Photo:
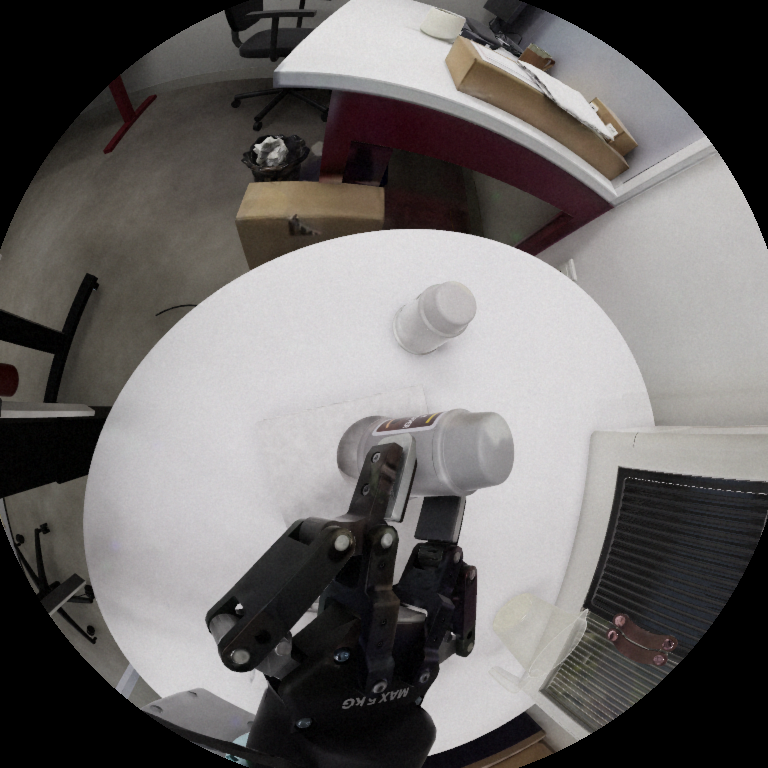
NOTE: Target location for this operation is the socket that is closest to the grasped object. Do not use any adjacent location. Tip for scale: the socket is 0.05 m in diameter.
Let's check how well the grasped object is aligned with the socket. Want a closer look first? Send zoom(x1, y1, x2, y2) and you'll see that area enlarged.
zoom(260, 290, 570, 600)
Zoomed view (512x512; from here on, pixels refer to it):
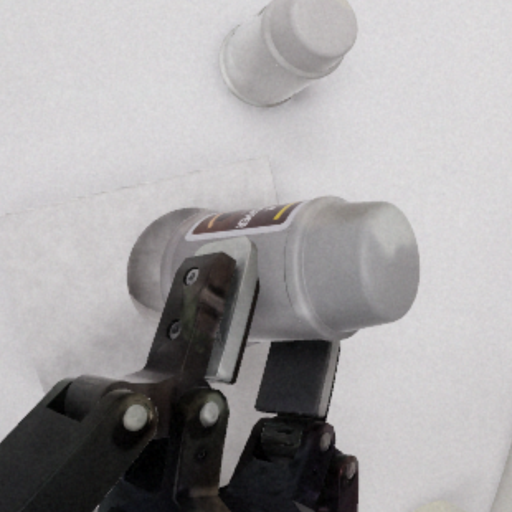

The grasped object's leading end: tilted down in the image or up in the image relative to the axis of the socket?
down

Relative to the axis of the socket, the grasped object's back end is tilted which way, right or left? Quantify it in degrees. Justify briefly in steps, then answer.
Leading end at [213, 277]
50 mm back along its center line: [338, 271]
If it were straight, that would be at [272, 314]
The difference has a component of 74.8 px right
At about 3.61 px/mm, that's 74.8 / 3.61 = 20.7 mm
Its back end leans asin(20.7 / 50) = 24° that way, so its leading end points left
So: right, 24°

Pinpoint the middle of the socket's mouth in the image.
[194, 274]

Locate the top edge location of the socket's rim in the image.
[193, 207]

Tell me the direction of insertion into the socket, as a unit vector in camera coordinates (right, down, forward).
[-0.26, 0.08, 0.96]

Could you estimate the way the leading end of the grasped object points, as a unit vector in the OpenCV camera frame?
[-0.63, 0.22, 0.74]

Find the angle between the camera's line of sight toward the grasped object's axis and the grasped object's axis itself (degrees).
40°

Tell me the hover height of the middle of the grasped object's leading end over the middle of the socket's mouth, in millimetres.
17.5 mm

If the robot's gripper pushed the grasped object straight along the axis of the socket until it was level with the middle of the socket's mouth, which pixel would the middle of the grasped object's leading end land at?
[200, 269]
